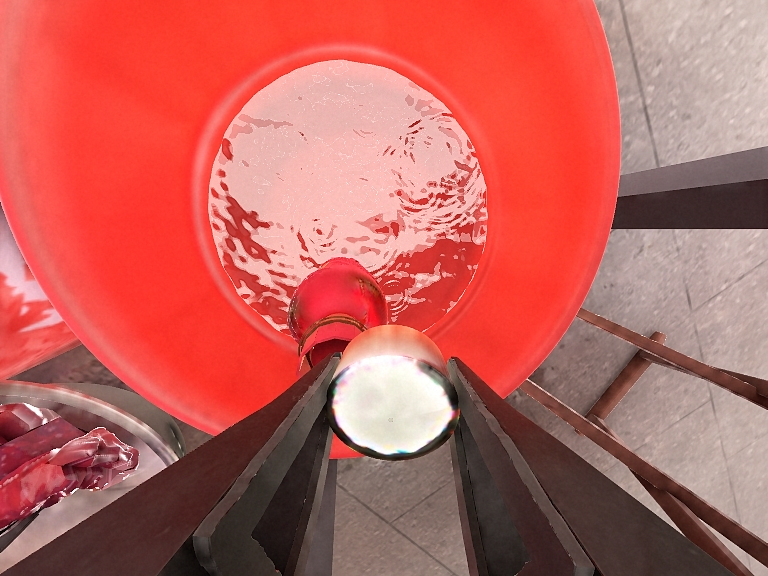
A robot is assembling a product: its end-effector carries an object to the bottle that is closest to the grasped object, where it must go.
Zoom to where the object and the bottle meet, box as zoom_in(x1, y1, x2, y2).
zoom_in(250, 240, 500, 490)
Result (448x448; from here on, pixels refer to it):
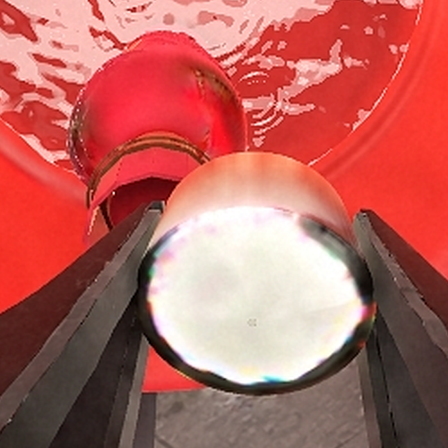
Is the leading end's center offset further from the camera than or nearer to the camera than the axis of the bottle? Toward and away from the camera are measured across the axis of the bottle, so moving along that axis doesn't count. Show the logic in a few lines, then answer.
Leading end at [254, 234], bottle at [154, 234]
Gap along the axis ≈ 21.4 mm
Pushed straight on, it lands at [241, 190]
Its miss has a component of 33.1 px nearer to the camera
Scale that way ≈ 3.0 px/mm
Offset = 33.1 / 3.0 = 11.0 mm
So: nearer
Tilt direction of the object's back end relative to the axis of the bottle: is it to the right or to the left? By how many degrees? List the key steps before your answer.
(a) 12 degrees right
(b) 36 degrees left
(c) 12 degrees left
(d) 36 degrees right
Leading end at [254, 234]
20 mm back along its center line: [252, 301]
If it were straight, that would be at [273, 296]
The difference has a component of 21.2 px to the left
At about 5.06 px/mm, that's 21.2 / 5.06 = 4.2 mm
Its back end leans asin(4.2 / 20) = 12° that way, so its leading end points to the right
So: c
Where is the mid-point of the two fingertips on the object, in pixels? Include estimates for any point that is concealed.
[255, 226]
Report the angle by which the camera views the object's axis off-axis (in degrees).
38 degrees
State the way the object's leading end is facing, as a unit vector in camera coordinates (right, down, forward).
[0.06, -0.30, 0.95]
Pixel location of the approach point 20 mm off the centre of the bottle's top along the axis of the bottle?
[150, 284]
